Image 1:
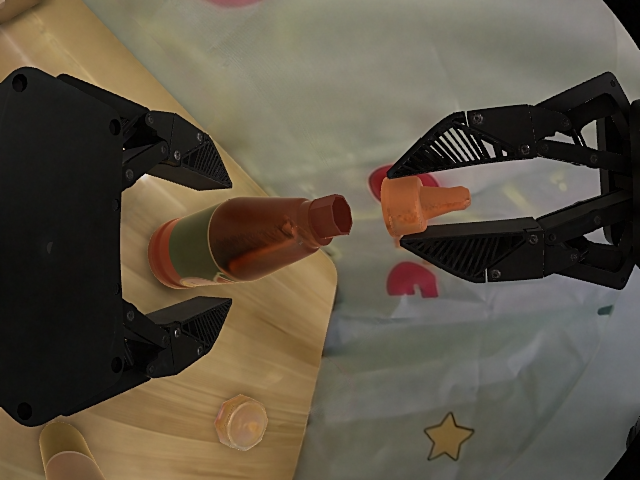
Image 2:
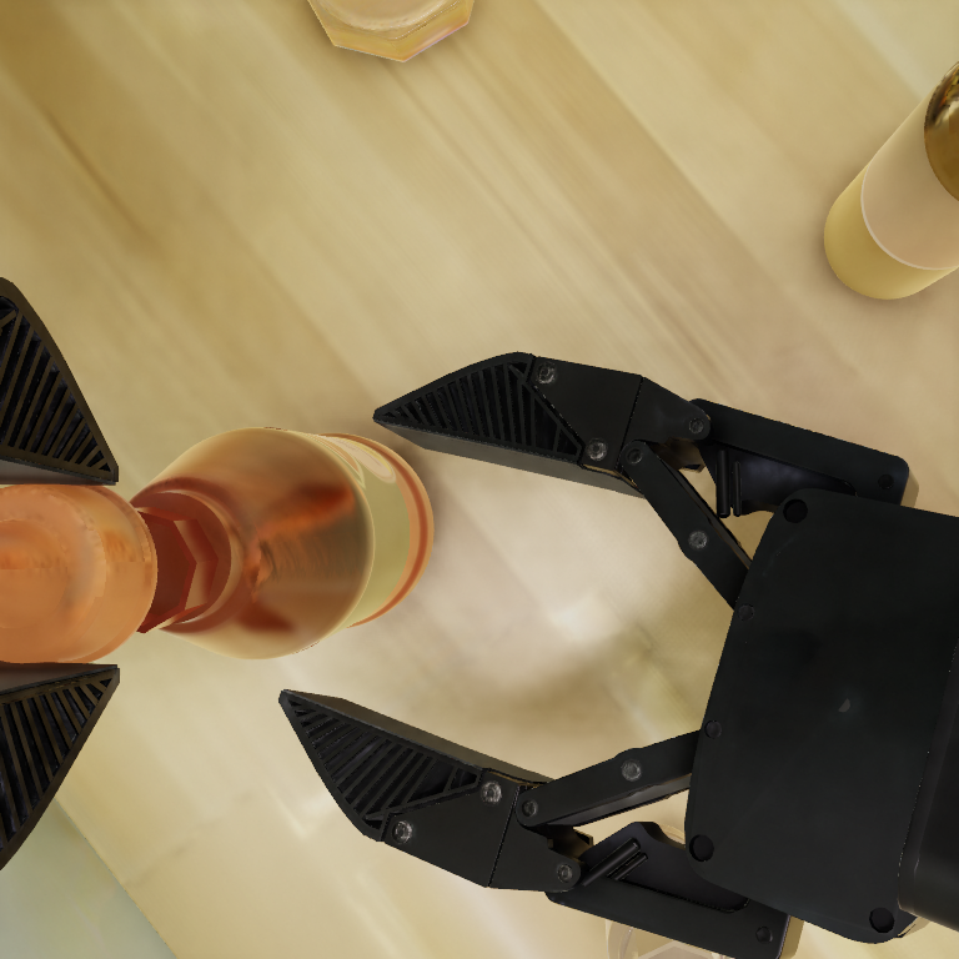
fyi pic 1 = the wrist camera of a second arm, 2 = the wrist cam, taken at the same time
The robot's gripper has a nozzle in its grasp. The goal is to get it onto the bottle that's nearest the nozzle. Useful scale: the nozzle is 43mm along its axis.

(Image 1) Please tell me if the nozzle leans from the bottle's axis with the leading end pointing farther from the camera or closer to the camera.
Closer

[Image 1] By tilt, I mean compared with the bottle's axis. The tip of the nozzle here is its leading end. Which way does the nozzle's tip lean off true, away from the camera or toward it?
Toward

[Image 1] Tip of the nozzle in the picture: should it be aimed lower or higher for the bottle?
lower

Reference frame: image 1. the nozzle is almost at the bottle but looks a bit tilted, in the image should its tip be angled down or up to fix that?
its tip should be angled down.
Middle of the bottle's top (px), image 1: (342, 214)
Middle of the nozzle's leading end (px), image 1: (390, 207)
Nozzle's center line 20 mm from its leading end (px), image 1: (427, 202)
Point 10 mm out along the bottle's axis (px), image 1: (357, 211)
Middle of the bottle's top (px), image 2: (135, 570)
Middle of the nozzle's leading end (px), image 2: (70, 572)
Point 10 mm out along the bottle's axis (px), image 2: (115, 574)
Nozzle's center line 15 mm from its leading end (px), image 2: (26, 572)
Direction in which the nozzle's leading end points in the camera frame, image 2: [0.12, 0.07, 0.99]
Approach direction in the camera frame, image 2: [0.09, 0.01, 1.00]
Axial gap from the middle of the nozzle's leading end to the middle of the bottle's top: 28.9 mm
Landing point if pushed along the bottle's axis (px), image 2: (134, 561)
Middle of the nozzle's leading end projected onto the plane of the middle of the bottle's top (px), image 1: (343, 217)
